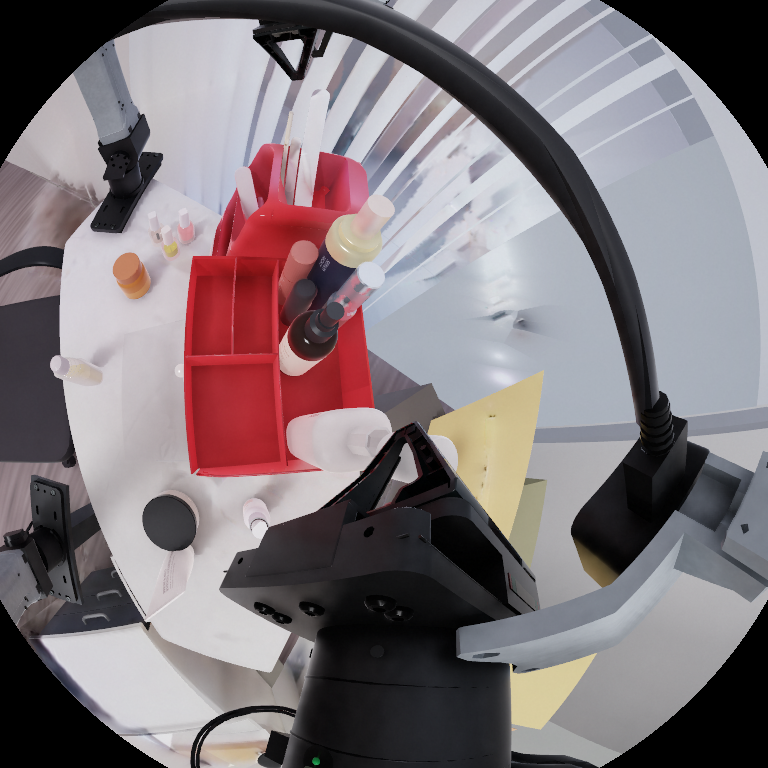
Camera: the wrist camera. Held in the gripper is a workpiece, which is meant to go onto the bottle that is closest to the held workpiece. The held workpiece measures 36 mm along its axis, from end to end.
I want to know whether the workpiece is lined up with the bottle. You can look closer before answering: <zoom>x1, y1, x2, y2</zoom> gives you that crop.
<zoom>350, 420, 450, 520</zoom>
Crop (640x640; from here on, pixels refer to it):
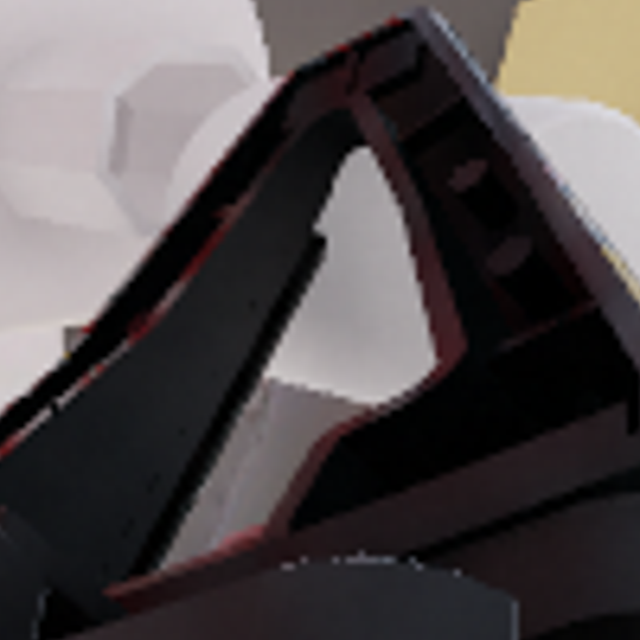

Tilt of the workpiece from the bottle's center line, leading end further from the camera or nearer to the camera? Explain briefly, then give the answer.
Leading end at [290, 227]
10 mm back along its center line: [360, 239]
If it were straight, that would be at [350, 235]
The difference has a component of 11.2 px further from the camera
At about 10.4 px/mm, that's 11.2 / 10.4 = 1.1 mm
Its rear end leans asin(1.1 / 10) = 6° that way, so its leading end points nearer to the camera
=> nearer
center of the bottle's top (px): [191, 141]
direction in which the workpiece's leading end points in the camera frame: [-0.55, 0.09, 0.83]
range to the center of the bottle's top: 18.8 cm
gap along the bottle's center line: 21.8 mm
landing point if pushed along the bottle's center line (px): [178, 210]
